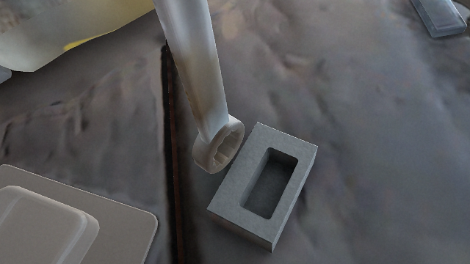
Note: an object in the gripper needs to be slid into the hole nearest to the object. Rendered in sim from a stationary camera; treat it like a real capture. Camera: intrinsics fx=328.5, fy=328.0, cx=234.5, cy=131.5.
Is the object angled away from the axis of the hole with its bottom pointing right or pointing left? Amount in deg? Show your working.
Bottom at (222, 157)
50 mm back along its center line: (197, 75)
If it were straight, that would be at (198, 76)
The difference has a component of 1.3 px left
At about 3.7 px/mm, that's 1.3 / 3.7 = 0.4 mm
Its top leans asin(0.4 / 50) = 0° that way
=> 0°

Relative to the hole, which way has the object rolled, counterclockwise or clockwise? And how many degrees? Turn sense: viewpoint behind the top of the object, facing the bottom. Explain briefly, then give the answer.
Across its bottom, its midline runs from (213, 167) to (230, 147)
Matched to the hole, that would run from (215, 168) to (228, 146)
So it's rolled about 9° clockwise
=> 9° clockwise

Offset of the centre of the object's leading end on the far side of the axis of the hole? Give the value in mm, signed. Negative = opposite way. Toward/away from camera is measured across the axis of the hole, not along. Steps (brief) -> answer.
Bottom at (222, 157), hole at (269, 181)
Gap along the axis ≈ 1.9 mm
Pushed straight in, it lands at (222, 159)
Its miss has a component of 29.1 px away from the camera
Scale that way ≈ 2.33 px/mm
Offset = 29.1 / 2.33 = 12.5 mm
=> 12.5

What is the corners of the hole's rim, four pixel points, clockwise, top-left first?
(268, 146), (299, 159), (269, 221), (236, 204)

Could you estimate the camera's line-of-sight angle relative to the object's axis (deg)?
28

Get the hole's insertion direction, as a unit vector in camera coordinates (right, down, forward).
[0.09, 0.50, 0.86]

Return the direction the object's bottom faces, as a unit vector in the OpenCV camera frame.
[0.10, 0.51, 0.85]

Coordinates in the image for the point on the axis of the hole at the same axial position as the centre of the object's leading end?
(269, 179)
